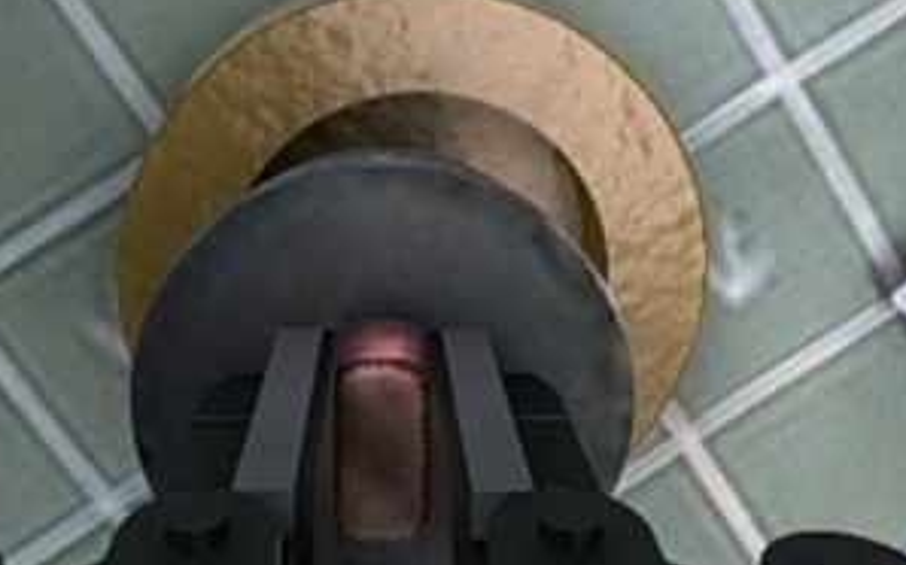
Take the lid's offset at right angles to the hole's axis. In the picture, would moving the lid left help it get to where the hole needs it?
No

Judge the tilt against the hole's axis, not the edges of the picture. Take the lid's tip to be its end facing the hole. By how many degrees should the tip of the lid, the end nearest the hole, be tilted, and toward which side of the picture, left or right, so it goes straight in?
4° to the left

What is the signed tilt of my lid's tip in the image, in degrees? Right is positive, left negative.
4°

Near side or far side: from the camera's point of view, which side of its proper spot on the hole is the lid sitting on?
Near side
